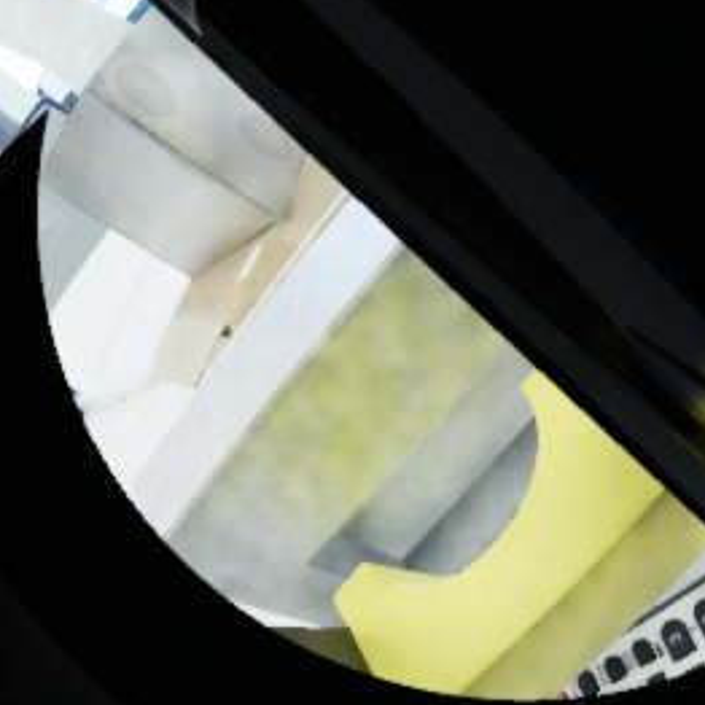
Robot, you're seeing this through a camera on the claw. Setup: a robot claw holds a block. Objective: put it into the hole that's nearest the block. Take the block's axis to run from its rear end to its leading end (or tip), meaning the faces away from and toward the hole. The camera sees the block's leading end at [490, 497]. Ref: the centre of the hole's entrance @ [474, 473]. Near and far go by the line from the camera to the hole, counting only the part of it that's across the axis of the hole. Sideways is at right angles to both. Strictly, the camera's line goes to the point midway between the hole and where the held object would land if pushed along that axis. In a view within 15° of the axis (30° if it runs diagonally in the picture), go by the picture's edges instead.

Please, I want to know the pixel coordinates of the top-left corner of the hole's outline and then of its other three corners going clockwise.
[540, 299], [630, 384], [425, 603], [305, 564]
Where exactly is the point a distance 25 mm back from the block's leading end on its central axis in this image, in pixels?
[570, 605]
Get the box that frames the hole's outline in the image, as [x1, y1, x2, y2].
[305, 299, 630, 603]
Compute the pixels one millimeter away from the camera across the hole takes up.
3.7
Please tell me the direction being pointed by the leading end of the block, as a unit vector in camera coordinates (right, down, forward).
[-0.51, -0.52, 0.69]
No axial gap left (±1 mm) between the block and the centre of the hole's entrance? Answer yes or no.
no
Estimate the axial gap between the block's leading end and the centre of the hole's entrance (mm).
6.5 mm
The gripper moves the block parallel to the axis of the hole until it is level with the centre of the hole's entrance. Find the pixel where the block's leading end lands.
[473, 474]
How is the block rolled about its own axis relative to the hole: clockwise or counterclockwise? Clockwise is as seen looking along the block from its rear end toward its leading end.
counterclockwise
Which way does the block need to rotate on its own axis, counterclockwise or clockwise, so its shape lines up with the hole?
clockwise
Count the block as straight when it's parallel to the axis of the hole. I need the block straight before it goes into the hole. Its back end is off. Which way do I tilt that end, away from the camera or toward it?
Toward the camera.
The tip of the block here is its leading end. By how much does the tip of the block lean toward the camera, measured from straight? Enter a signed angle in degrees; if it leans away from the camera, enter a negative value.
6°
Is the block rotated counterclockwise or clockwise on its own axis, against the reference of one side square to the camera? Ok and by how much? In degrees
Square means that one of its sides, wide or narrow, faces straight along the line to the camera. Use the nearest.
counterclockwise, 22°
